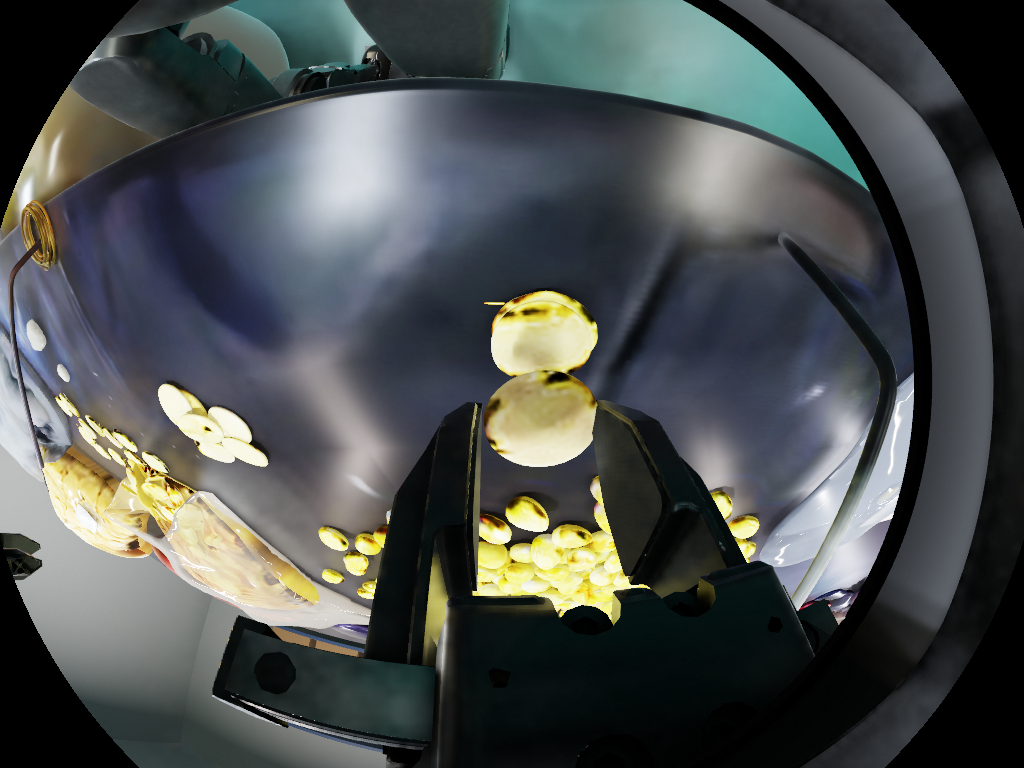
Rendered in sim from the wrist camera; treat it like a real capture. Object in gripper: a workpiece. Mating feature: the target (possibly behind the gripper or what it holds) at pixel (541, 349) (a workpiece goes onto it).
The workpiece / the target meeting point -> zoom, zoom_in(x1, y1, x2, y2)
zoom_in(420, 240, 680, 500)
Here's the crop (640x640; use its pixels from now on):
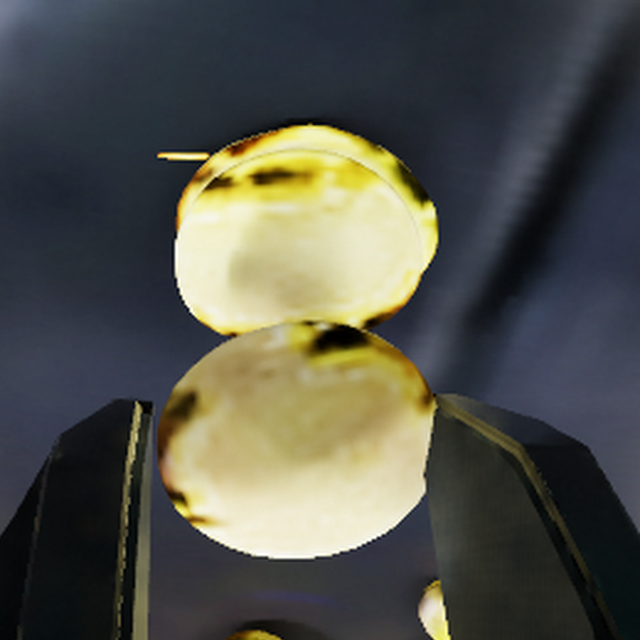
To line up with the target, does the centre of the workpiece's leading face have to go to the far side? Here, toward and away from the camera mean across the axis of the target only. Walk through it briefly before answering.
Leading end at (301, 441), target at (298, 270)
Gap along the axis ≈ 25.5 mm
Pushed straight on, it lands at (297, 304)
Its miss has a component of 34.1 px to the far side
Scale that way ≈ 5.6 px/mm
Offset = 34.1 / 5.6 = 6.1 mm
Answer: No
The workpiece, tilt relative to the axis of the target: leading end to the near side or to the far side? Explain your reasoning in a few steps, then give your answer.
Leading end at (301, 441)
10 mm back along its center line: (303, 488)
If it were straight, that would be at (303, 507)
The difference has a component of 16.0 px to the near side
At about 5.43 px/mm, that's 16.0 / 5.43 = 2.9 mm
Its rear end leans asin(2.9 / 10) = 17° that way, so its leading end points to the far side
Answer: Far side
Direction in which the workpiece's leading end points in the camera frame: [0.06, -0.44, 0.90]
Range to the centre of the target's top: 12.4 cm
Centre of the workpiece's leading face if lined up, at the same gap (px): (303, 406)
